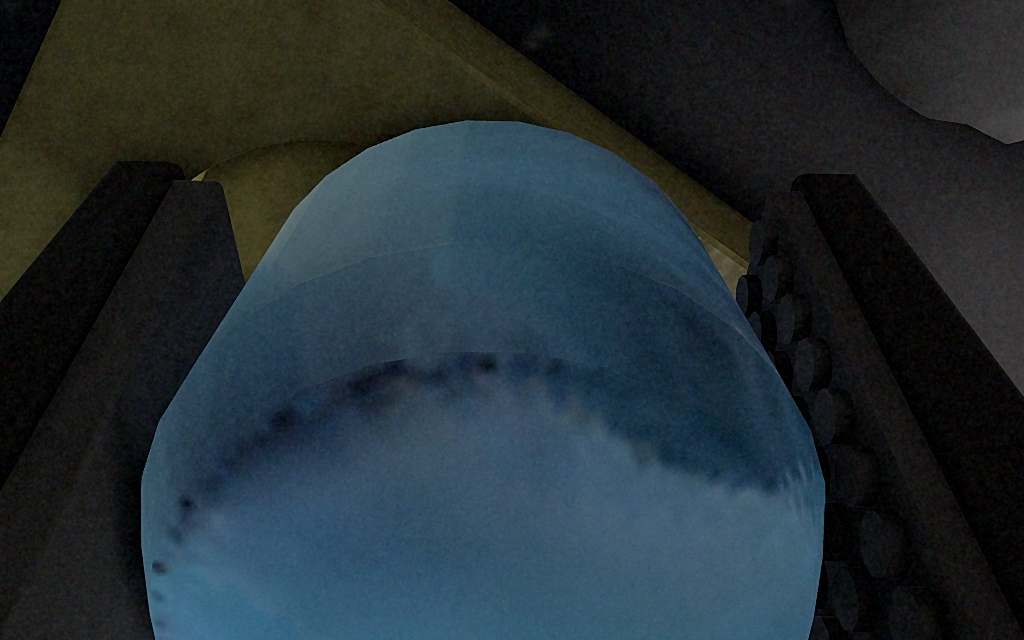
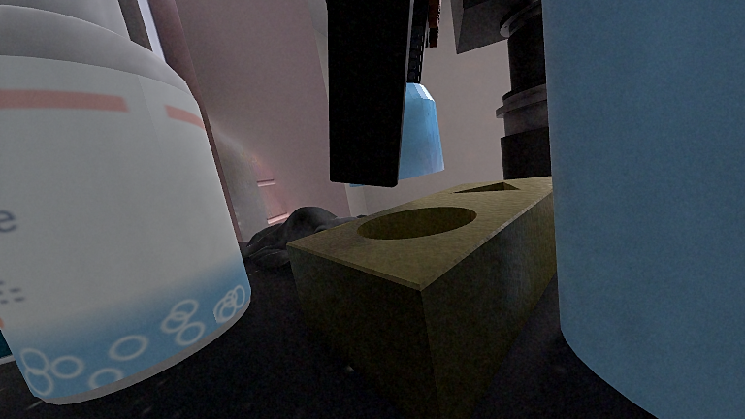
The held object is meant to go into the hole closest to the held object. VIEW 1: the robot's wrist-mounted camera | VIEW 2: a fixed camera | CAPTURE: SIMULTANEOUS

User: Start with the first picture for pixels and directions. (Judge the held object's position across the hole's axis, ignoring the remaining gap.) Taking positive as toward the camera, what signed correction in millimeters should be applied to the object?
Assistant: -9 mm
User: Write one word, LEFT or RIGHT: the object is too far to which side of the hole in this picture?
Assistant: RIGHT
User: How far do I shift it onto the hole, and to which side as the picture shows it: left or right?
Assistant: 14 mm to the left
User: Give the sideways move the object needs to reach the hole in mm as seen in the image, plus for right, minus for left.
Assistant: -14 mm
